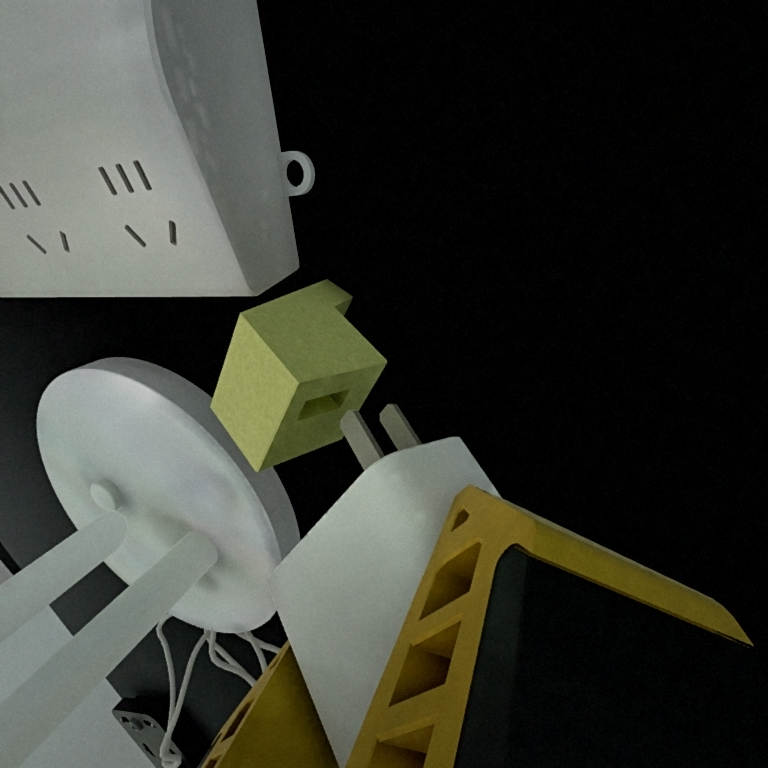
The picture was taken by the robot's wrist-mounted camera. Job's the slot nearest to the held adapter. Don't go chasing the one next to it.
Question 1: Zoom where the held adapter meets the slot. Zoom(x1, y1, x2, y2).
zoom(220, 280, 520, 580)
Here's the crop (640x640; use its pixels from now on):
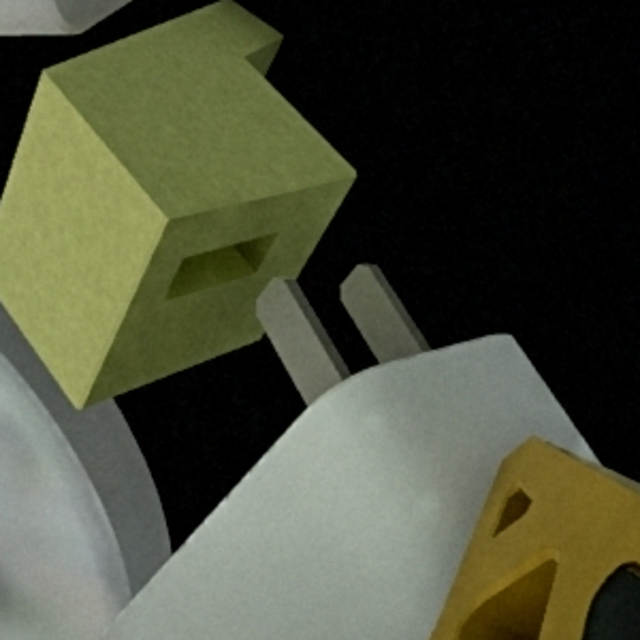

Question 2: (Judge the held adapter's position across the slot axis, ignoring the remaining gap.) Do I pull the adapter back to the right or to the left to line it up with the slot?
left

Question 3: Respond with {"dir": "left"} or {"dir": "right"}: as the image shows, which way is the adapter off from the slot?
{"dir": "right"}

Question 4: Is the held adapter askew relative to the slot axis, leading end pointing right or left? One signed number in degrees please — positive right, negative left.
10

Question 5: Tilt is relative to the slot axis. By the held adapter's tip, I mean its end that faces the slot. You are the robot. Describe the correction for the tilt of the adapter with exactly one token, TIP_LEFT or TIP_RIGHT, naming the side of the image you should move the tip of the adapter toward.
TIP_LEFT

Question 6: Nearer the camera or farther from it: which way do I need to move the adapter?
Farther from it.

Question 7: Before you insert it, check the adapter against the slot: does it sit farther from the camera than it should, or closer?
Closer

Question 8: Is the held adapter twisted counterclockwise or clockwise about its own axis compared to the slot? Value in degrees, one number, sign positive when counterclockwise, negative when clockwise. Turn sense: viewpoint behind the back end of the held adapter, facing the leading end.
-1
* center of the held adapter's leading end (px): [313, 280]
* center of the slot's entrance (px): [222, 265]
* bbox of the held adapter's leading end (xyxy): [251, 257, 372, 306]
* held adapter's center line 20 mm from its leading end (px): [405, 434]
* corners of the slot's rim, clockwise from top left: [183, 257], [278, 231], [256, 272], [162, 302]
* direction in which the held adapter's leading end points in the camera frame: [-0.49, -0.76, 0.42]
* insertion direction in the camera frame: [-0.64, -0.67, 0.38]
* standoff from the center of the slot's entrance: 10.4 mm
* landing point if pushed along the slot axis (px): [257, 218]
